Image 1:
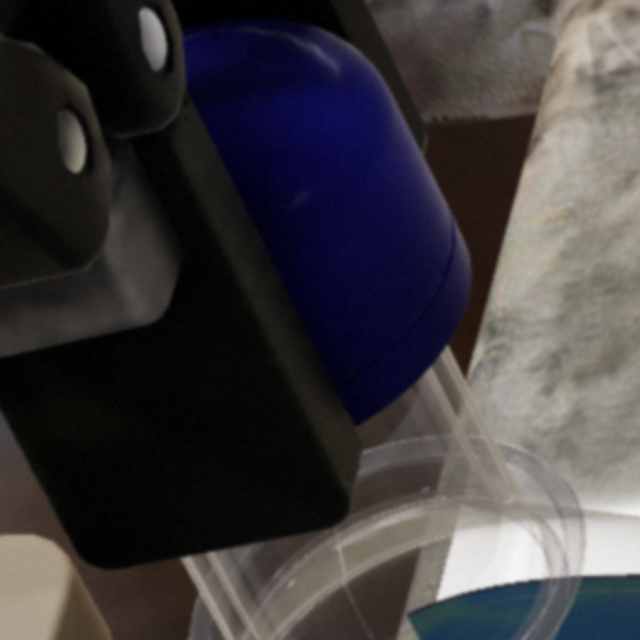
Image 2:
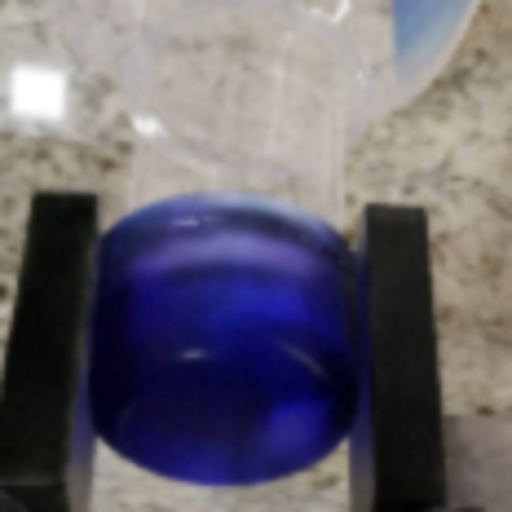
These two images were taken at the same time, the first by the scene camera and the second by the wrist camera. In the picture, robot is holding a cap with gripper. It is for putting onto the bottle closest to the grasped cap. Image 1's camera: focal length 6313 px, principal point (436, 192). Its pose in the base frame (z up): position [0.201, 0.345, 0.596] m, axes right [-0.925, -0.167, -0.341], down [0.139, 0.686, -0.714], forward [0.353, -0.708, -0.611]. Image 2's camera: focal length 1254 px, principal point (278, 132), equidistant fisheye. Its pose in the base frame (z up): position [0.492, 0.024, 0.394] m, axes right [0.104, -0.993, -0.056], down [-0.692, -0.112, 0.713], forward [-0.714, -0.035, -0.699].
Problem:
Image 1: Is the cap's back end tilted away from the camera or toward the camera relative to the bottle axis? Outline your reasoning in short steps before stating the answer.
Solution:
Leading end at (278, 332)
10 mm back along its center line: (230, 231)
If it were straight, that would be at (229, 236)
The difference has a component of 4.2 px away from the camera
At about 8.28 px/mm, that's 4.2 / 8.28 = 0.5 mm
Its back end leans asin(0.5 / 10) = 3° that way, so its leading end points toward the camera
Answer: away

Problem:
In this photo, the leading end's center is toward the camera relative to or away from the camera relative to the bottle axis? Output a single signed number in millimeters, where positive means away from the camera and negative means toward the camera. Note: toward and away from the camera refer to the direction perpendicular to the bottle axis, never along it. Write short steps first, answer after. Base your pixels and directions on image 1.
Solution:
Image 1: leading end at (278, 332), bottle at (287, 400)
Image 2: leading end at (224, 279), bottle at (234, 219)
Let g be the gap along the axis, d the offset away from image 1's camera, and s the offset to the right in image 1
s ≈ 1.7 mm
In image 1 it looks 4.8 mm out along the axis: 0.78 g + 0.63 d = 4.8
In image 2 it looks 6.9 mm out along the axis: 0.76 g - 0.31 d + 0.57 s = 6.9
Solving: g = 7.3 mm, d = -1.4 mm
Answer: -1.4

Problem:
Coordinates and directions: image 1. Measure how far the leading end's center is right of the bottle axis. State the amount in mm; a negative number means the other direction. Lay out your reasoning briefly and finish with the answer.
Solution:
Leading end at (278, 332), bottle at (287, 400)
Gap along the axis ≈ 7.2 mm
Pushed straight on, it lands at (312, 400)
Its miss has a component of 22.5 px right
Scale that way ≈ 13.39 px/mm
Offset = 22.5 / 13.39 = 1.7 mm
Answer: 1.7

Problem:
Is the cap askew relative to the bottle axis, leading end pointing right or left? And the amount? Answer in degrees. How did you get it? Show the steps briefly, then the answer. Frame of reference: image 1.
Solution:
Leading end at (278, 332)
10 mm back along its center line: (230, 231)
If it were straight, that would be at (229, 236)
The difference has a component of 2.8 px right
At about 13.7 px/mm, that's 2.8 / 13.7 = 0.2 mm
Its back end leans asin(0.2 / 10) = 1° that way, so its leading end points left
Answer: 1° left
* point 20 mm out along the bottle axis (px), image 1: (190, 210)
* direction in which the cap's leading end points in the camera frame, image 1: [0.34, 0.75, 0.57]
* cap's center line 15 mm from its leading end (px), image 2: (221, 390)
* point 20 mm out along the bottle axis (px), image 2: (219, 362)
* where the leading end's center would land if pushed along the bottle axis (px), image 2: (230, 230)

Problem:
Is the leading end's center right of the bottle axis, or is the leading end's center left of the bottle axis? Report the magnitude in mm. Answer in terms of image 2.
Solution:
0.4 mm left

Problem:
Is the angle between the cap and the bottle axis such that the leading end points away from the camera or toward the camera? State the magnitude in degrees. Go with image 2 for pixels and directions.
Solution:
0°
